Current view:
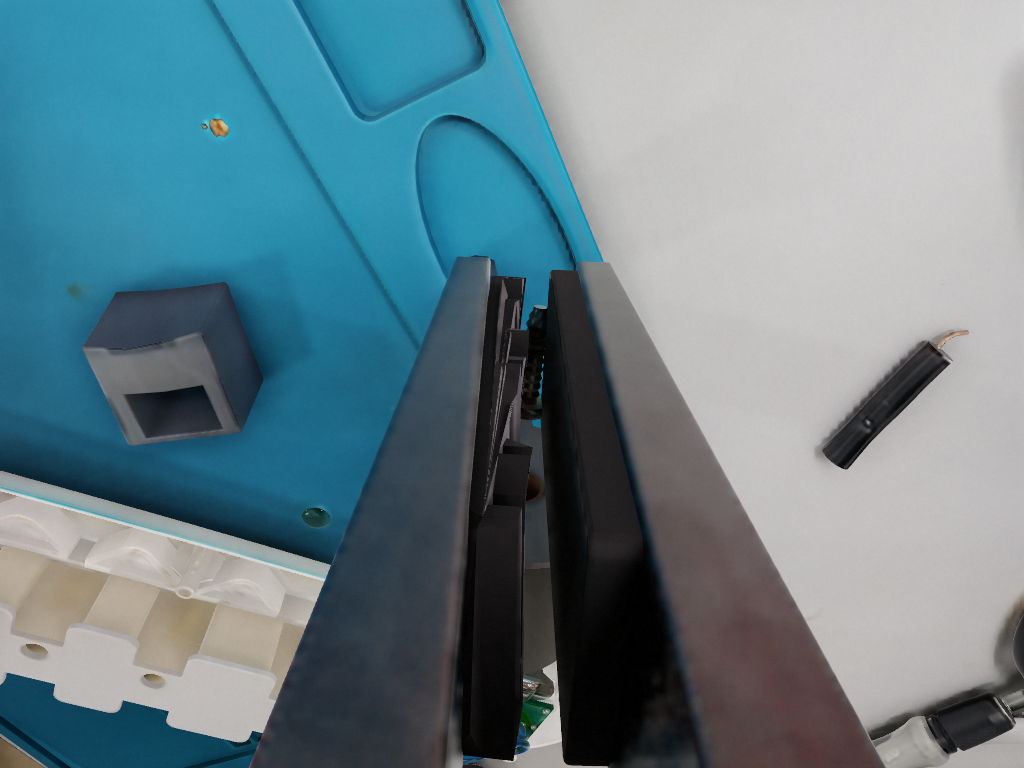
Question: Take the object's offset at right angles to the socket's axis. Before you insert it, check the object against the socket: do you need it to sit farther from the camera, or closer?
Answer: Closer
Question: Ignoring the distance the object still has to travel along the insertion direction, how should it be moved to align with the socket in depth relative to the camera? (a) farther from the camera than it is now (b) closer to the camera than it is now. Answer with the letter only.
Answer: b
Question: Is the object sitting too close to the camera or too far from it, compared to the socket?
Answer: Too far
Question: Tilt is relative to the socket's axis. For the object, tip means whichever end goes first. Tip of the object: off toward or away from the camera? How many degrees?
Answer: Toward, 11°
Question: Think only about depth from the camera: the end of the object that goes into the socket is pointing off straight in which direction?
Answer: Toward the camera
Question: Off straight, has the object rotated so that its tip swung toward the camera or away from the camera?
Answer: Toward the camera
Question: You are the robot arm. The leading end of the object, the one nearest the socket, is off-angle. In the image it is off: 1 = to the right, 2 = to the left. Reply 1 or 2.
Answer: 1
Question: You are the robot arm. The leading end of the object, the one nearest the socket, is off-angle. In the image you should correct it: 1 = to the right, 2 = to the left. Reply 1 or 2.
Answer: 2
